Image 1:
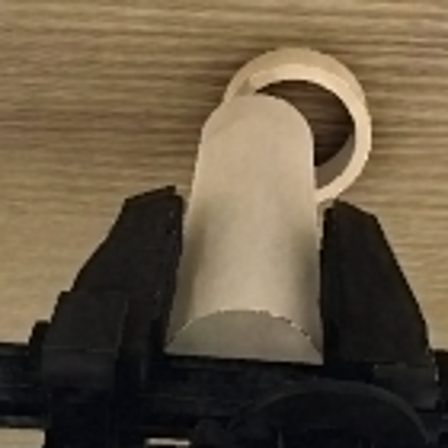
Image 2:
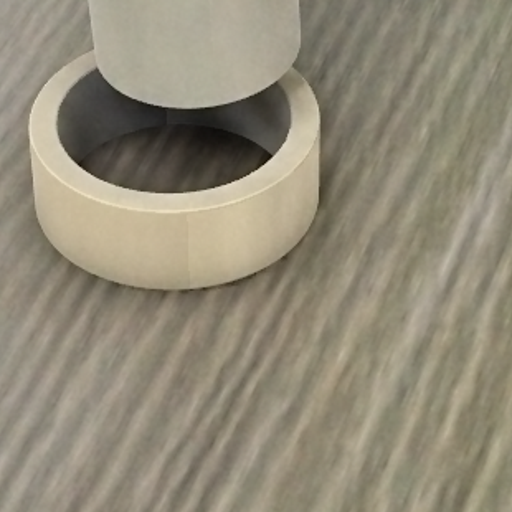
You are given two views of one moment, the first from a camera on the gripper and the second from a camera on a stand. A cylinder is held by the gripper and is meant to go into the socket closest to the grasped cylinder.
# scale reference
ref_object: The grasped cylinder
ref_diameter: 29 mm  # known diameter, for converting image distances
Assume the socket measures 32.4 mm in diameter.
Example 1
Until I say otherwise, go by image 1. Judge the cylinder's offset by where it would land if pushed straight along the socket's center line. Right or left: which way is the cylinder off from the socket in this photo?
It's off to the left.
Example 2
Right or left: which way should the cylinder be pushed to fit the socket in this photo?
It should be pushed to the right.
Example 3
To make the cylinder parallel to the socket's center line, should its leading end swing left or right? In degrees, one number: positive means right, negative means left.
0.7
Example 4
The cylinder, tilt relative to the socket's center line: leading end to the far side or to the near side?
near side
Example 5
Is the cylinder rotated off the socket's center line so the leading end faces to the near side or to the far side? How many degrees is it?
2.9° to the near side
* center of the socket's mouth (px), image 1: [294, 137]
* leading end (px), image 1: [256, 144]
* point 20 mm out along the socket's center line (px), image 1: [293, 170]
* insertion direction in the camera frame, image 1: [0.05, -0.34, 0.94]
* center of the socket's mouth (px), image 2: [173, 116]
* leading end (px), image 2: [197, 46]
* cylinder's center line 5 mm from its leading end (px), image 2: [195, 17]
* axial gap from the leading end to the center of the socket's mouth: 5 mm
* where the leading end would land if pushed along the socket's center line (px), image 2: [198, 77]
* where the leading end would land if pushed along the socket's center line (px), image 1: [257, 136]
